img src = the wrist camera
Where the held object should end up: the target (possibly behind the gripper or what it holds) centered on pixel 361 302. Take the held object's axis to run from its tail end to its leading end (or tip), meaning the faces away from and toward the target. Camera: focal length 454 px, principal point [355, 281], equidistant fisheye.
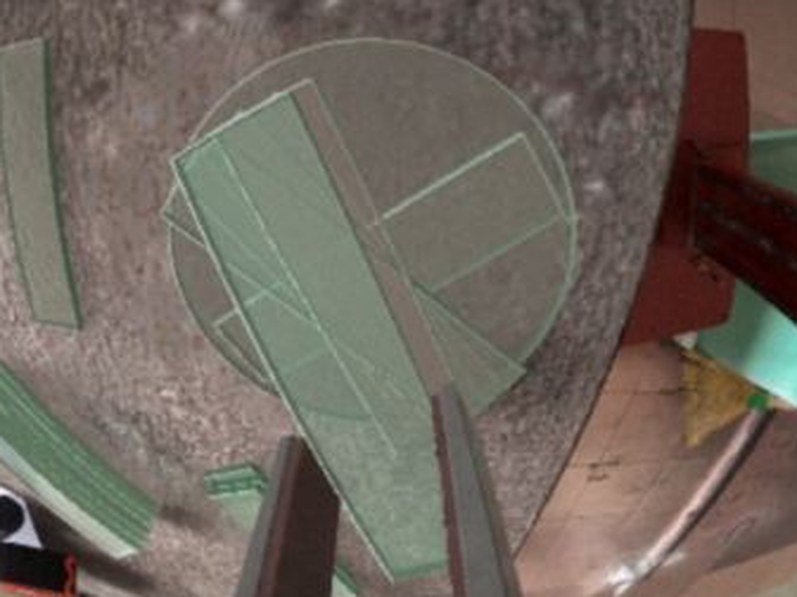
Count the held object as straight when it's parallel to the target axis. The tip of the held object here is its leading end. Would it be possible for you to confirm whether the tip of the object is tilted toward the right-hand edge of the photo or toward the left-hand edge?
It is tilted toward the right-hand edge.
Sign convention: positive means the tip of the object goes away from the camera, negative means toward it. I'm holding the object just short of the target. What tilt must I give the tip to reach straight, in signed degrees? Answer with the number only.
-12
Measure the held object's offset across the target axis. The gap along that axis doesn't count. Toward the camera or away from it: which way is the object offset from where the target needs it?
Away
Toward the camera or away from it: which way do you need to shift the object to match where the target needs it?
Toward
